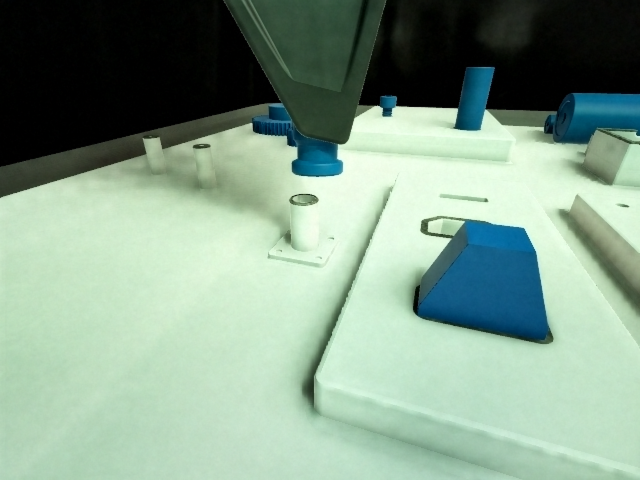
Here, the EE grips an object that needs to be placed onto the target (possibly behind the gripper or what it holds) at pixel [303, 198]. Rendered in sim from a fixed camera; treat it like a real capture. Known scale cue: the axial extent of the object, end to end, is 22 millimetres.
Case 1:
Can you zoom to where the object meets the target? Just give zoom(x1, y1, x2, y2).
zoom(270, 130, 370, 230)
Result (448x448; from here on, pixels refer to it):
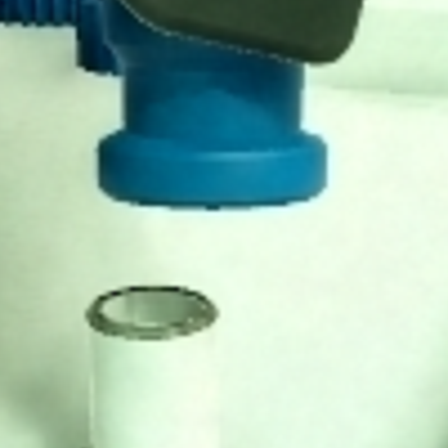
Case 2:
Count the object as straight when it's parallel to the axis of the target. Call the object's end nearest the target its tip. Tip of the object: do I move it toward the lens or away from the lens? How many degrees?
Away from the lens, 8°
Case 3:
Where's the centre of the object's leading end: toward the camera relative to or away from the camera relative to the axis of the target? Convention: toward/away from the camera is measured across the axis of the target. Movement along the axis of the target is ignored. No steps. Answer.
Away
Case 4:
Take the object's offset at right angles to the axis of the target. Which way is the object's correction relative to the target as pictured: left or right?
Left
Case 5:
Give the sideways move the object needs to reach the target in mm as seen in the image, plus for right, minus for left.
-4 mm
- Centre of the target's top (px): [151, 306]
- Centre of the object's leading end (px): [212, 193]
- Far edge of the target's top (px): [152, 283]
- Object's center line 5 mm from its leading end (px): [212, 111]
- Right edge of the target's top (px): [218, 306]
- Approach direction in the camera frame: [0.00, 0.88, 0.47]
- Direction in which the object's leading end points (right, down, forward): [-0.01, 0.94, 0.35]
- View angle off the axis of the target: 69°
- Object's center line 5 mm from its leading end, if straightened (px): [211, 113]
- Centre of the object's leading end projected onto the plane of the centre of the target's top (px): [212, 293]
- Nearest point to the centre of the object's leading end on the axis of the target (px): [149, 204]
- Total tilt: 8°
